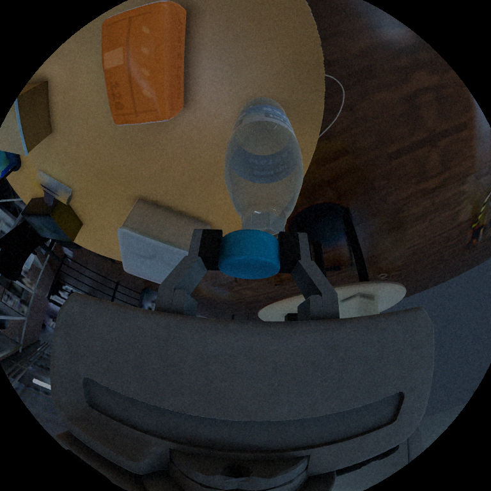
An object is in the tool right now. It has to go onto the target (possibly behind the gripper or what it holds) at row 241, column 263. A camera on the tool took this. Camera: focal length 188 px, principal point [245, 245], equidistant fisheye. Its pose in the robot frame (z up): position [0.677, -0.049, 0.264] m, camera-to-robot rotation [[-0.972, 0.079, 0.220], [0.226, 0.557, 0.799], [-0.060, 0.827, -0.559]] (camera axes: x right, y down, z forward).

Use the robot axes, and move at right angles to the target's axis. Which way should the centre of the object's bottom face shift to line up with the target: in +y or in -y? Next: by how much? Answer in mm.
4 mm +y

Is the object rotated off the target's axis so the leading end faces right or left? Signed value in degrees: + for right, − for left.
0

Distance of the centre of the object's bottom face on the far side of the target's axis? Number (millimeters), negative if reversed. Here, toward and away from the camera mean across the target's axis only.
-2

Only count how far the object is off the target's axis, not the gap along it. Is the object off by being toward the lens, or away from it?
Toward the lens, 2 mm.

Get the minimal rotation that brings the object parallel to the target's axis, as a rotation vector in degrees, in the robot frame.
[6, -1, 0]

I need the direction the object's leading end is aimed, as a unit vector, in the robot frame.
[-0.02, -0.11, -0.99]

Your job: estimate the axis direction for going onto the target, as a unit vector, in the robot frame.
[0.00, 0.00, -1.00]

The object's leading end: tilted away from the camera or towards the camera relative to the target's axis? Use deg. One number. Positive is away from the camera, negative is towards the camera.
-7

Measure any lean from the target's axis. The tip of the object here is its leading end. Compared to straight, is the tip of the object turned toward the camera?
Yes
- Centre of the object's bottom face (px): [250, 243]
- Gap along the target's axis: 3 mm
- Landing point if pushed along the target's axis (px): [250, 239]
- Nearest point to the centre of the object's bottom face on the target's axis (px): [263, 246]
